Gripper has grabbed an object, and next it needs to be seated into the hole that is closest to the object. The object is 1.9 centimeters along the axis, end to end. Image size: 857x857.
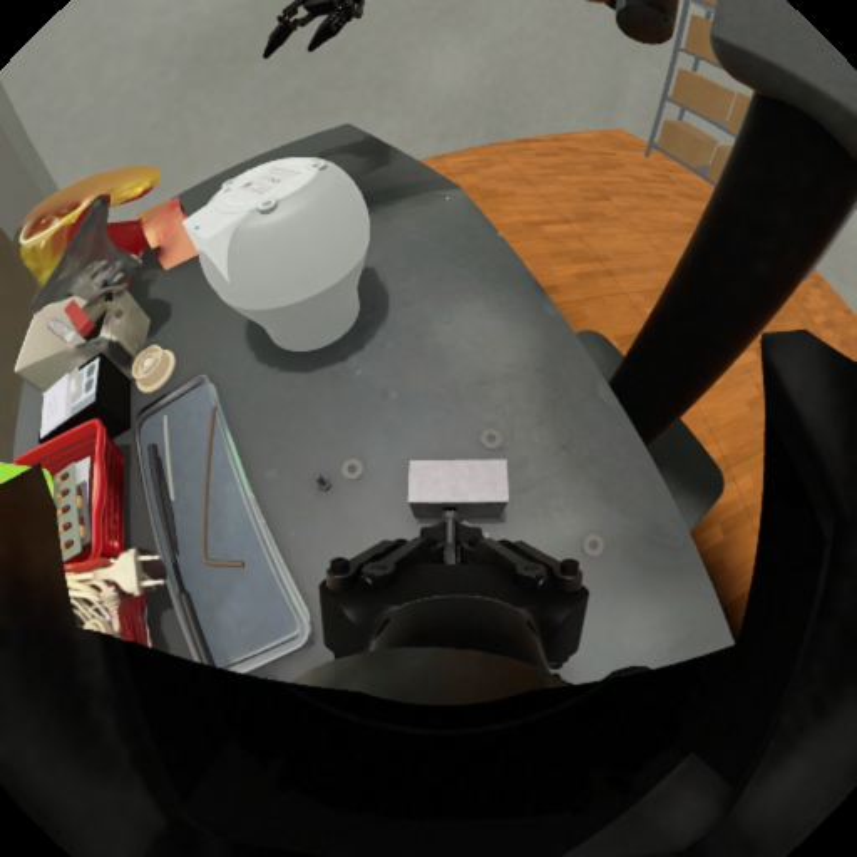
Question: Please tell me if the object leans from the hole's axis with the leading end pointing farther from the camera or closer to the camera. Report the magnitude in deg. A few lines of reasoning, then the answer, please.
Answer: If it were straight, the object would be seen about 76° from end-on
It's seen about 76° from end-on
Its back end leans 76 - 76 = 0°
So: 0°

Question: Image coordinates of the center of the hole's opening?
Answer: (450, 508)

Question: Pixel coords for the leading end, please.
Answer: (450, 512)

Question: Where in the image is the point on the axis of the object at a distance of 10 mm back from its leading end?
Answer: (450, 528)

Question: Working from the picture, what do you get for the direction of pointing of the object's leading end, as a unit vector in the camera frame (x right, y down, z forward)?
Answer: [0.02, -0.90, 0.44]

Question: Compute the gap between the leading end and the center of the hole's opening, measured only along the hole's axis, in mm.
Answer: 1.2

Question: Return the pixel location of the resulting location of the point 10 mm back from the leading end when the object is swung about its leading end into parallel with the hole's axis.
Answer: (450, 528)
